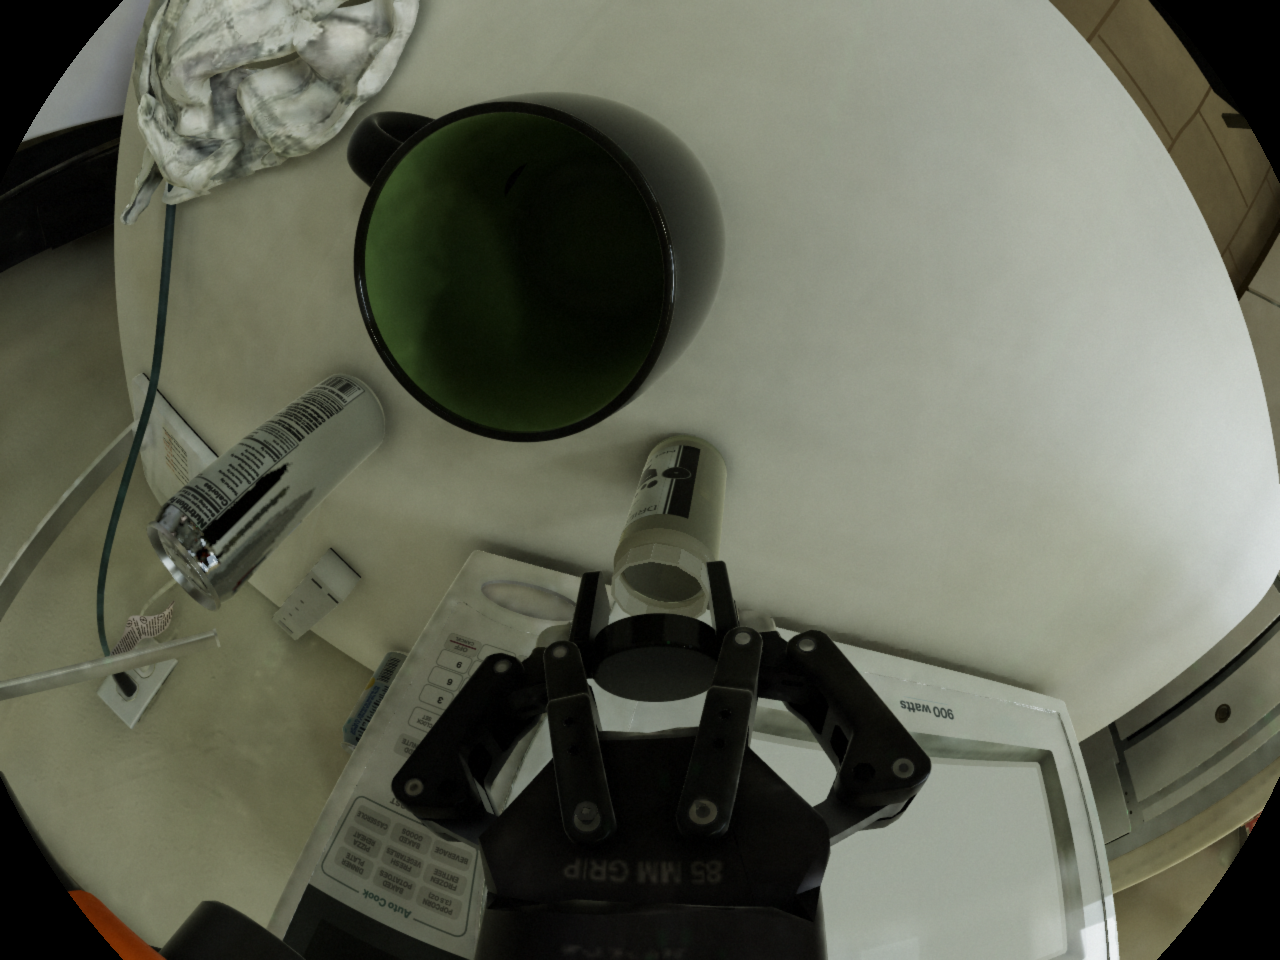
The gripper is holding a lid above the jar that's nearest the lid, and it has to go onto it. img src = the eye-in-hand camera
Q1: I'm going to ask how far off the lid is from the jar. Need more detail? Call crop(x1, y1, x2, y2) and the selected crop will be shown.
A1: crop(550, 480, 770, 700)
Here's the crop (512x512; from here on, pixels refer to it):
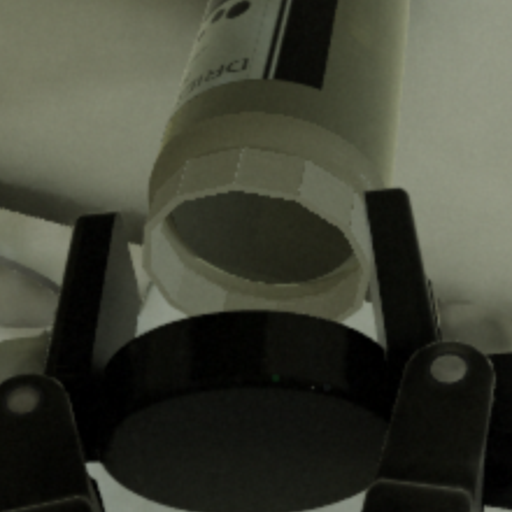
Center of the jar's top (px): (254, 269)
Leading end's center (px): (249, 390)
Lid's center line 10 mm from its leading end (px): (250, 448)
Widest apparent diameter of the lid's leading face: 297 px
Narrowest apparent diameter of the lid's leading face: 146 px
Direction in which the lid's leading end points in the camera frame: [0.01, -0.65, 0.76]
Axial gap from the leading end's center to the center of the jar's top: 24.2 mm
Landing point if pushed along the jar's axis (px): (274, 272)
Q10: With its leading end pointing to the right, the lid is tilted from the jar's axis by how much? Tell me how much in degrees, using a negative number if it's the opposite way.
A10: -11.2
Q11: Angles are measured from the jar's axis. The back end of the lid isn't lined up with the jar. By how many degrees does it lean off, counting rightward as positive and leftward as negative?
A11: +11.2°
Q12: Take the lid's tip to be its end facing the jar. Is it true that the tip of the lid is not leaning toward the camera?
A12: No
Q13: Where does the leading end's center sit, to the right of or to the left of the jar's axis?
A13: Right
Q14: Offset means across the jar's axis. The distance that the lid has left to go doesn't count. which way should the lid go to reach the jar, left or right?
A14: left
